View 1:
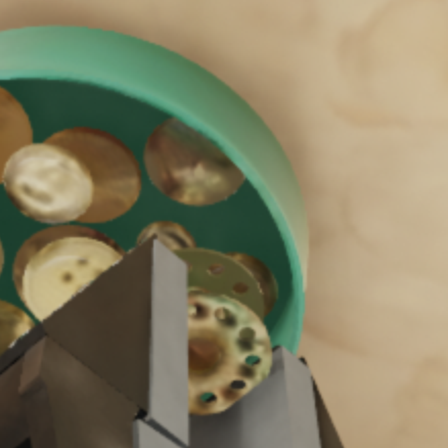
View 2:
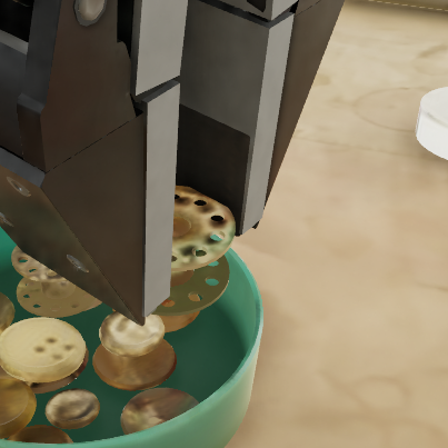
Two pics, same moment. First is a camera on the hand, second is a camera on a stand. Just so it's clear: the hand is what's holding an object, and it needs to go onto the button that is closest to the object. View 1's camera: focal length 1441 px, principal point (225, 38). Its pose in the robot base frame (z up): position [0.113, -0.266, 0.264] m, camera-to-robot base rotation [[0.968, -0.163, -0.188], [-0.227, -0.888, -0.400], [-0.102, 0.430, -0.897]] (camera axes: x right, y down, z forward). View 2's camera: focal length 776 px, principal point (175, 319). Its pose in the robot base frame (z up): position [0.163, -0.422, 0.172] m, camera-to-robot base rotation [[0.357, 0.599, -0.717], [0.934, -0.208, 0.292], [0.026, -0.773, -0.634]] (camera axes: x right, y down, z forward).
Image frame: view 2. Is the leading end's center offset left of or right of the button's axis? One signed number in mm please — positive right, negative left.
+0.4
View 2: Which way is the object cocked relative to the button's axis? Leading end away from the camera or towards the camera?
away
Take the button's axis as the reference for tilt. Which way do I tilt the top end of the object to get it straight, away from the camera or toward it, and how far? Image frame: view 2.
Away from the camera, 8 degrees
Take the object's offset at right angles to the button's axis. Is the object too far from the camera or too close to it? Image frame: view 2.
Too close to the camera, by 4.7 mm.
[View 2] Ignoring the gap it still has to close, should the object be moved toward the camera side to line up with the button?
No
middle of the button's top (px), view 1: (195, 163)
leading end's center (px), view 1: (194, 307)
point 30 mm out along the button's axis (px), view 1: (171, 264)
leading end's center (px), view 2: (169, 272)
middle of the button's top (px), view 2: (163, 415)
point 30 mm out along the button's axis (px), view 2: (166, 301)
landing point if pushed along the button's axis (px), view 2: (165, 432)
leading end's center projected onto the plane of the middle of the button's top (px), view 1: (222, 166)
